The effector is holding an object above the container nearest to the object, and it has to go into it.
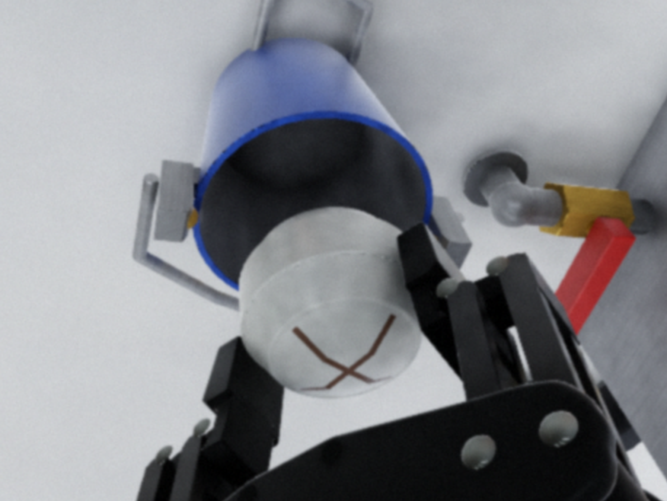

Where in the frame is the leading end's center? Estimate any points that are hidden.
(325, 261)
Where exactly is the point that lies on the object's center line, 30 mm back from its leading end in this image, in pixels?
(345, 356)
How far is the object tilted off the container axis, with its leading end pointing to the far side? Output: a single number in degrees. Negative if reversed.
-2
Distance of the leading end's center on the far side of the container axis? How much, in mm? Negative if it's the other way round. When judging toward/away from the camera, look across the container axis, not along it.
+3
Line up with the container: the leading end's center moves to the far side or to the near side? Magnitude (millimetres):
near side, 3 mm
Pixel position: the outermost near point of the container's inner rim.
(290, 122)
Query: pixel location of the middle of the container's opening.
(315, 218)
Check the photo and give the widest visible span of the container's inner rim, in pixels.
230 px
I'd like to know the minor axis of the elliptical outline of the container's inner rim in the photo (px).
178 px
